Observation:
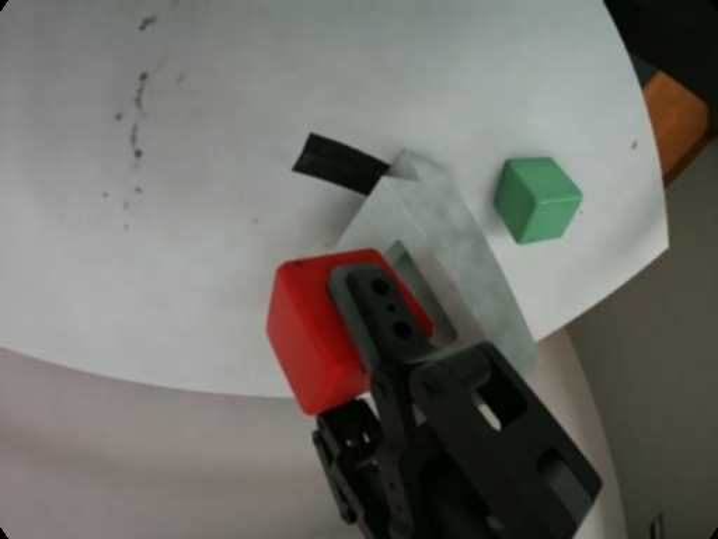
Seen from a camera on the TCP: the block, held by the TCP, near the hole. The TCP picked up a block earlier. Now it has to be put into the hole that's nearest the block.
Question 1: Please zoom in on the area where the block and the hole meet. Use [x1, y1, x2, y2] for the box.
[220, 180, 510, 470]
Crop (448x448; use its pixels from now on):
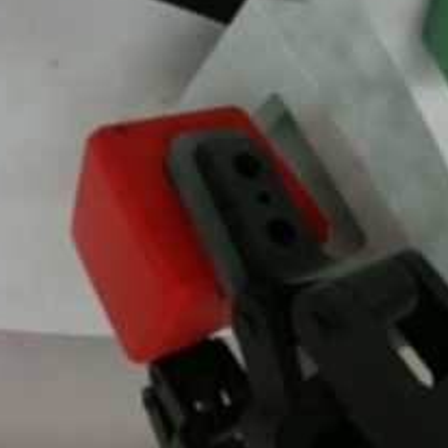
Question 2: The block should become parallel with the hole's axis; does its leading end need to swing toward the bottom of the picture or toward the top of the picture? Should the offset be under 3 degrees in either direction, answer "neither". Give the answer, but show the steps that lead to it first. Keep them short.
Leading end at (253, 212)
30 mm back along its center line: (167, 240)
If it were straight, that would be at (170, 235)
The difference has a component of 4.3 px toward the bottom of the picture
At about 3.78 px/mm, that's 4.3 / 3.78 = 1.1 mm
Its rear end leans asin(1.1 / 30) = 2° that way, so its leading end points toward the top of the picture
Answer: neither
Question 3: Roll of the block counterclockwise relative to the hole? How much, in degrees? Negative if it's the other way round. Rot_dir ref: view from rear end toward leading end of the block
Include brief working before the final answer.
Across its leading end, its midline runs from (214, 155) to (297, 277)
Matched to the hole, that would run from (218, 148) to (291, 281)
So it's rolled about 8° counterclockwise
Answer: 8
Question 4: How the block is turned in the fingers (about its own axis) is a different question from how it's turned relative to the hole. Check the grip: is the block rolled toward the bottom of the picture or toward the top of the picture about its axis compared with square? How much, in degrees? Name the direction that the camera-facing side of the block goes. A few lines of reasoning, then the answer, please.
Across its leading end, its midline runs from (214, 155) to (297, 277)
Square in the fingers, that would run from (218, 149) to (292, 281)
So it's rolled about 7° toward the top of the picture
Answer: up, 7 degrees
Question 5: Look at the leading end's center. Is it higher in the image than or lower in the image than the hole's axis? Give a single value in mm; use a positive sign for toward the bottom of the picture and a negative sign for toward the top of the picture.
-0.1
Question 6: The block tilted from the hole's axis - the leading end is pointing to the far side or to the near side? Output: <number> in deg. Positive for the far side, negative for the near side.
-5
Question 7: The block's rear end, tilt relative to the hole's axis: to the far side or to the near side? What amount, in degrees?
far side, 5 degrees
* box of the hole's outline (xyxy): [196, 88, 370, 311]
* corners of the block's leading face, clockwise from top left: (241, 101), (340, 231), (263, 311), (193, 198)
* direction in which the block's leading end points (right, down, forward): [0.81, -0.16, 0.57]
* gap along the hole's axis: 7.0 mm
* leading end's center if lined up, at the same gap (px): (253, 213)
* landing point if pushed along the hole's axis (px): (270, 208)
